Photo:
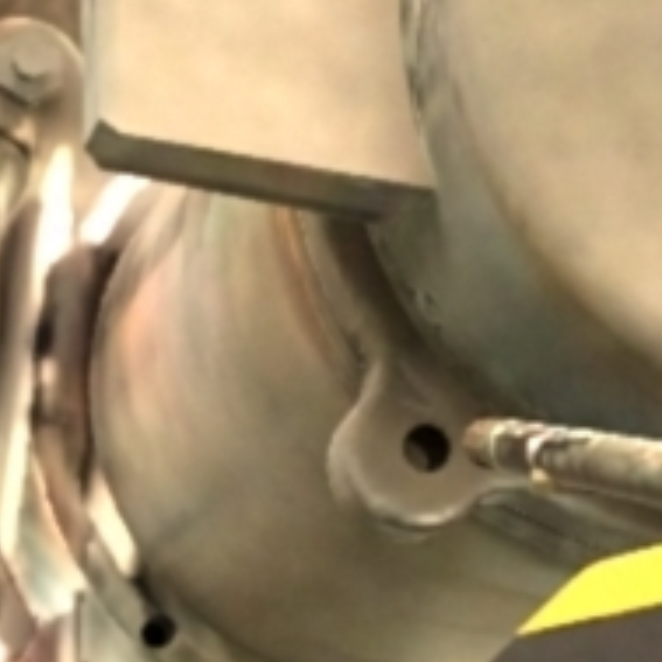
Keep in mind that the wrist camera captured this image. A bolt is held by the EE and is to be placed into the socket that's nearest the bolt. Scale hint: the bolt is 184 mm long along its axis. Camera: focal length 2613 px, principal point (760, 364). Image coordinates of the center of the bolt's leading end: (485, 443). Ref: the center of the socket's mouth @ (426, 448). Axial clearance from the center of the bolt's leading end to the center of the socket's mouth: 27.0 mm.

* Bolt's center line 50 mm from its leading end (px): (633, 467)
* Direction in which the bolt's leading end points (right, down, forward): [-0.36, -0.02, 0.93]
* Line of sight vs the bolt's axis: 16°
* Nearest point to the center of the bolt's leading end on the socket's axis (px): (494, 401)

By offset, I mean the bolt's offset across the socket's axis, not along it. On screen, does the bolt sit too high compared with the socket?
No

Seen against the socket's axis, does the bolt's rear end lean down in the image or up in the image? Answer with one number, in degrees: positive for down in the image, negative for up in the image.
13

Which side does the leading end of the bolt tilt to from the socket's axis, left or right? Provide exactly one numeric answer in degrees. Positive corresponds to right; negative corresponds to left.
1
